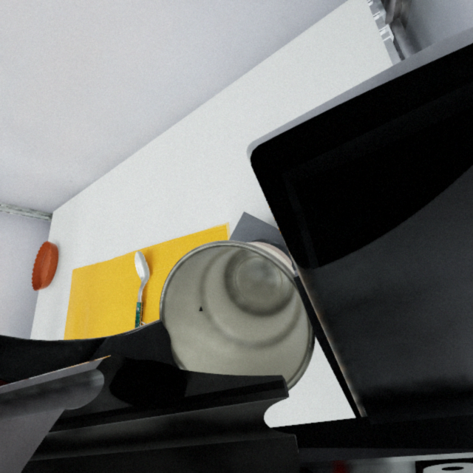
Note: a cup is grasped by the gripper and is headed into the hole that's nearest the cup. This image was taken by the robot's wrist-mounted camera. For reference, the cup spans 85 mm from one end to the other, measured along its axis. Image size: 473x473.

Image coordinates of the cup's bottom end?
[257, 279]
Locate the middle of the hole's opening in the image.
[260, 272]
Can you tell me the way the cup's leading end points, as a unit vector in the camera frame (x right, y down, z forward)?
[0.28, -0.02, 0.96]
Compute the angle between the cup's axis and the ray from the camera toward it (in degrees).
17°
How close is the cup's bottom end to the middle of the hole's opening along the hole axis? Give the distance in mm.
Unclear at this size: probably 13 to 34 mm. A closer look would help.
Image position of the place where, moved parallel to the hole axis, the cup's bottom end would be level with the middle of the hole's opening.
[267, 279]
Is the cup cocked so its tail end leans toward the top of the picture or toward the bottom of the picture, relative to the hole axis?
down
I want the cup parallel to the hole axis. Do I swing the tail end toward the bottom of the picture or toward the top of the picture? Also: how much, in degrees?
up, 13°
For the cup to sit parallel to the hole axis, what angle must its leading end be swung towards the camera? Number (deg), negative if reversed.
14
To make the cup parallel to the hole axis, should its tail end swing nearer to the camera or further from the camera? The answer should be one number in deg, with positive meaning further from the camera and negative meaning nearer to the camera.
14
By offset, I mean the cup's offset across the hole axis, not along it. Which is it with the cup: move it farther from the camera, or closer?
Move it farther from the camera, 7.3 mm.
